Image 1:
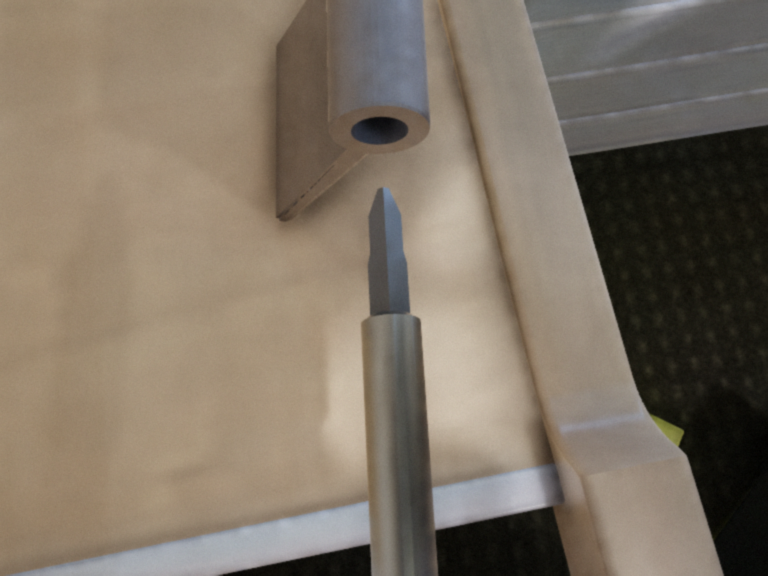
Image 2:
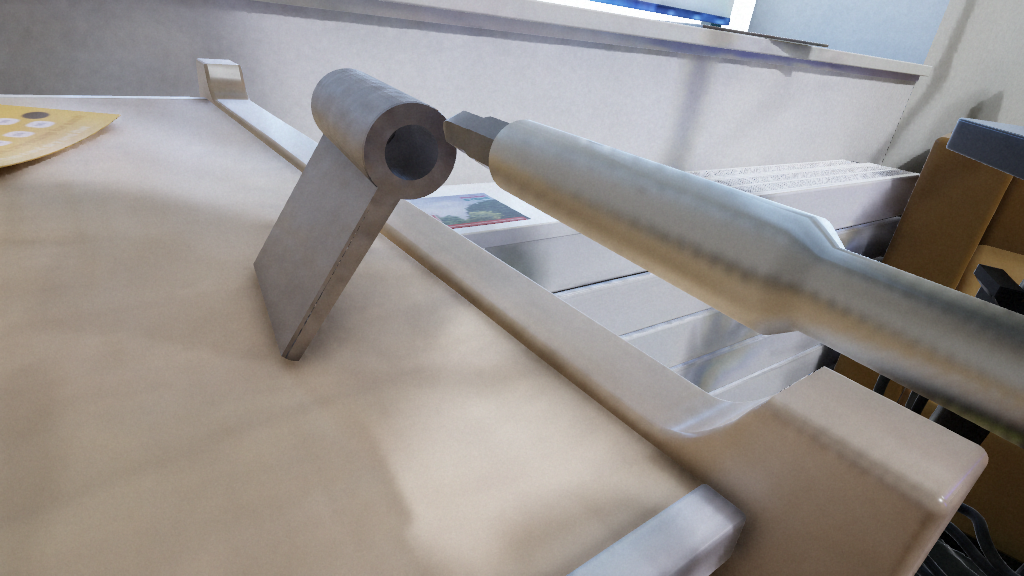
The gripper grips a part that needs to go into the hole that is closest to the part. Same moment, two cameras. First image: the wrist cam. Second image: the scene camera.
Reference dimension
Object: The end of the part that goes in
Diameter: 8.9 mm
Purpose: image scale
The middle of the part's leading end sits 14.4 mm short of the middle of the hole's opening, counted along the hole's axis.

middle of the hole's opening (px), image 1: (379, 131)
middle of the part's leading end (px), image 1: (383, 189)
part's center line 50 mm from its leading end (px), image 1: (401, 521)
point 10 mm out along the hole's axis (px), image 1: (381, 184)
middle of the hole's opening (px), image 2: (412, 153)
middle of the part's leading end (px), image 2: (448, 125)
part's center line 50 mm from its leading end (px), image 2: (695, 235)
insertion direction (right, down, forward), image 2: [-0.48, -0.43, 0.77]
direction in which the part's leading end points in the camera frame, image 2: [-0.49, -0.40, 0.77]
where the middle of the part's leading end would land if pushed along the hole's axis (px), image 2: (415, 107)
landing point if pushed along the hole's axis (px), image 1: (380, 107)
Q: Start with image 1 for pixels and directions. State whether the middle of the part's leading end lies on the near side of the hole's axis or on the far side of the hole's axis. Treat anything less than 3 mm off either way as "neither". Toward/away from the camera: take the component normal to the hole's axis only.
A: near side
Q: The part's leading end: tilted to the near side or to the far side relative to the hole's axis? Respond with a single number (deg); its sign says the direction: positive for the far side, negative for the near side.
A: 2
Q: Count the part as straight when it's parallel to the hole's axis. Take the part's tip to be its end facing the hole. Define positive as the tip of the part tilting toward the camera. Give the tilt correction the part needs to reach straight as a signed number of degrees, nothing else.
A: 2
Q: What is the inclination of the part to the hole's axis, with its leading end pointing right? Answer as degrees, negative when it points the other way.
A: -1
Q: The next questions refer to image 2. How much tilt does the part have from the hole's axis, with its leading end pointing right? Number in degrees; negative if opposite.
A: -1
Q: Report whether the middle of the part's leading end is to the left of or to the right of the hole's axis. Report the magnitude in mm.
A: right, 1.3 mm
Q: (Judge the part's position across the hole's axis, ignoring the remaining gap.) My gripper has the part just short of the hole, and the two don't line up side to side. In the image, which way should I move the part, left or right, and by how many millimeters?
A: Left, 1.3 mm
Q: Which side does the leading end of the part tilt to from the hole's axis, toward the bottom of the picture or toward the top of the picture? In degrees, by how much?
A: down, 1°
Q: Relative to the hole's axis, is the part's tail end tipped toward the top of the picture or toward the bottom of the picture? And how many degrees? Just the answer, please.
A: up, 1°
